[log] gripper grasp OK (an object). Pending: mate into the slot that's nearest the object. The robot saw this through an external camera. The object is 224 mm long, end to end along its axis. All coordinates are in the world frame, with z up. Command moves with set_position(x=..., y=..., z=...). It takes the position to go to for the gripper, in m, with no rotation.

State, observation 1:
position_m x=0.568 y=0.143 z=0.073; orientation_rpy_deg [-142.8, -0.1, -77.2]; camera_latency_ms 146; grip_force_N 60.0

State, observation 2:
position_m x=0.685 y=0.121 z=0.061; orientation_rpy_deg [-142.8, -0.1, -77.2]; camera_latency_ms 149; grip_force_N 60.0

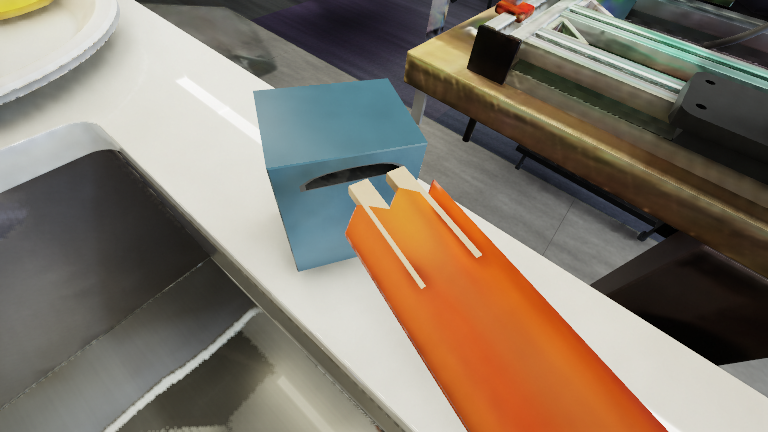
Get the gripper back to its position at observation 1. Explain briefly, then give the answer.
Now at x=0.685 y=0.121 z=0.061
Move by x=-0.117 y=0.022 z=0.012
x: 0.685 - 0.117 = 0.568
y: 0.121 + 0.022 = 0.143
z: 0.061 + 0.012 = 0.073
Answer: set_position(x=0.568, y=0.143, z=0.073)
